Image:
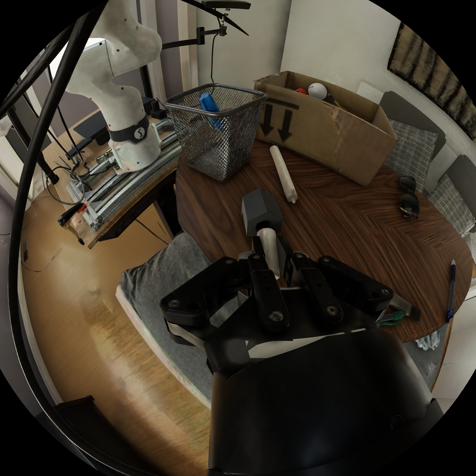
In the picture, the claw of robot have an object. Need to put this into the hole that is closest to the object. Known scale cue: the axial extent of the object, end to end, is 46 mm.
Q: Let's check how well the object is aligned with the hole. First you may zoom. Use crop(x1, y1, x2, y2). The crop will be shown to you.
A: crop(220, 200, 320, 300)
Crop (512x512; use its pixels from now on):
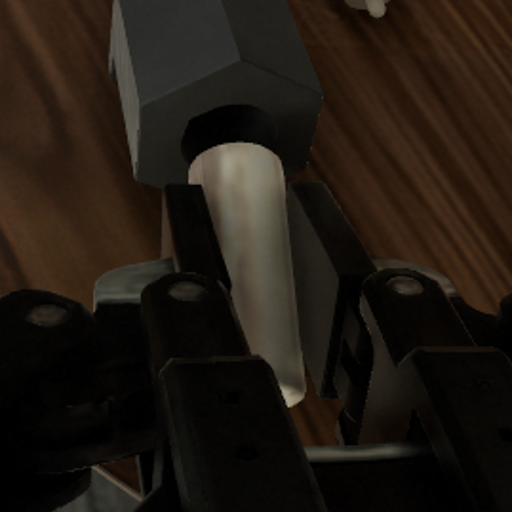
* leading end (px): (233,164)
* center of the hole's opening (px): (228,139)
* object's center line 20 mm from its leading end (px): (242,261)
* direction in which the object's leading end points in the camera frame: [-0.01, -0.87, 0.50]
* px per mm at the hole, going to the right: 5.2
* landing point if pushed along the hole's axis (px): (226,140)

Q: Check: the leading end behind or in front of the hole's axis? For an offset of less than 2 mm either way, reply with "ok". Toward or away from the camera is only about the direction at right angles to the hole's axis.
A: ok

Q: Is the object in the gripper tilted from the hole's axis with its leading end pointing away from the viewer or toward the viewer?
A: toward

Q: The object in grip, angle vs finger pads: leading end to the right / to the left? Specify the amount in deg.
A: 0°

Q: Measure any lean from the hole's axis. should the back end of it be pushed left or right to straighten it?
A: right

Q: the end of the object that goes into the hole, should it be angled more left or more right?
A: left
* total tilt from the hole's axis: 13°
